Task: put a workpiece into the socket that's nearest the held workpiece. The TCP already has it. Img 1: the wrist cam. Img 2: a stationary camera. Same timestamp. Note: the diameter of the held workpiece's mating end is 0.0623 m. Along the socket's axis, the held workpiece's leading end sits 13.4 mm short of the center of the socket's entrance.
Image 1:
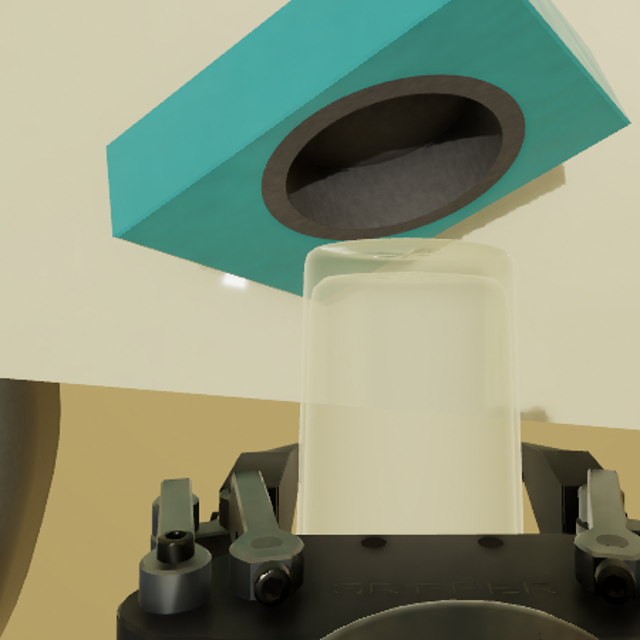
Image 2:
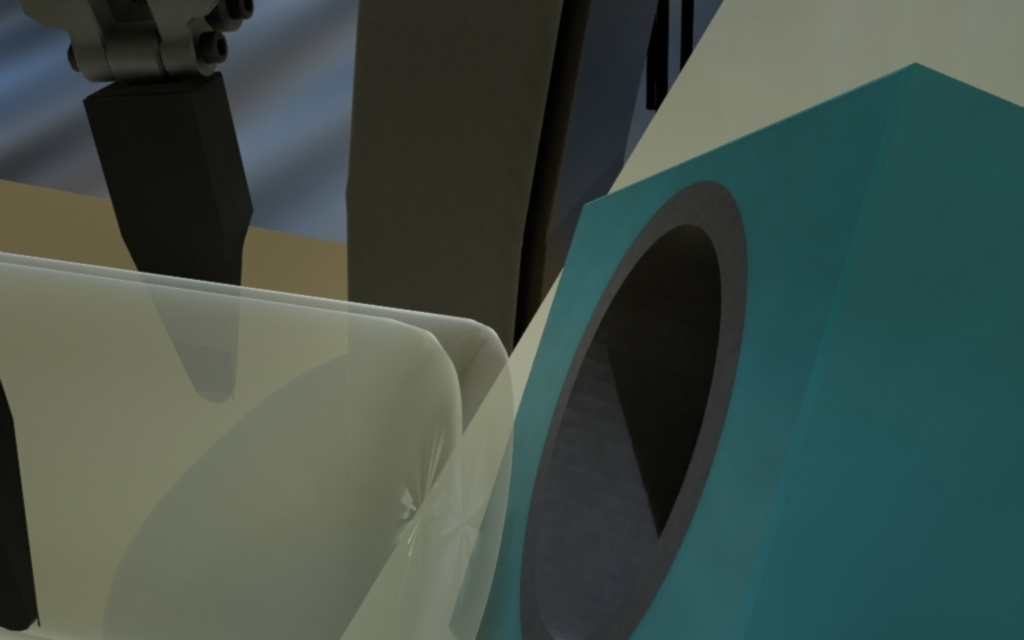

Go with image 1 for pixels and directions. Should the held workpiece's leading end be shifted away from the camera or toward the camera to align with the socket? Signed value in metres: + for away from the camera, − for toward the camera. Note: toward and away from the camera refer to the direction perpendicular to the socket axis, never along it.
-0.0246
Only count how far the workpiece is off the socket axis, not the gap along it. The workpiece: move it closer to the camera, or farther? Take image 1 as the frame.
Closer
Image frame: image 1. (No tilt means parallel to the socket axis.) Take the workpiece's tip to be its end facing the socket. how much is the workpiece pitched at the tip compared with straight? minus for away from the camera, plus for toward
+18.9°
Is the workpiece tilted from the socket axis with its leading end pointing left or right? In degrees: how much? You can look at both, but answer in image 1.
17.7° right
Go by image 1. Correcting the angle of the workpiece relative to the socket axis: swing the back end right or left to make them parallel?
Right
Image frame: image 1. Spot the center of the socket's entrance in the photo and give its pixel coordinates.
[396, 168]
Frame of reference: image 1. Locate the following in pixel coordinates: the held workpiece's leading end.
[409, 250]
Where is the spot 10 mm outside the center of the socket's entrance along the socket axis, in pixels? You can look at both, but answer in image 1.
[405, 197]
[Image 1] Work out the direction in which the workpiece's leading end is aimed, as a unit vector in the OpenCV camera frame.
[0.01, -0.98, 0.22]
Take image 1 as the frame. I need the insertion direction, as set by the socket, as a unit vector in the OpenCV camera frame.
[-0.25, -0.81, 0.54]
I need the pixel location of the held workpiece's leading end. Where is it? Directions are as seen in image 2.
[471, 523]
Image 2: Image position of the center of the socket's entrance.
[617, 427]
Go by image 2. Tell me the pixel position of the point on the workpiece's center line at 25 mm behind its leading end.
[319, 496]
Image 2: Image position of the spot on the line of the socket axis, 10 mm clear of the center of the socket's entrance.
[554, 406]
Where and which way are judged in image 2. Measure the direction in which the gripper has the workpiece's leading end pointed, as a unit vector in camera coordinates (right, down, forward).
[0.97, 0.14, -0.21]
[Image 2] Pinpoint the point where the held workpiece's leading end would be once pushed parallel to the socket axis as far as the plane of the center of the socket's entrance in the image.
[551, 547]
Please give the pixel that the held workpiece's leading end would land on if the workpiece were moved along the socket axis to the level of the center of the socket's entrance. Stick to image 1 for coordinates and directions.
[397, 213]
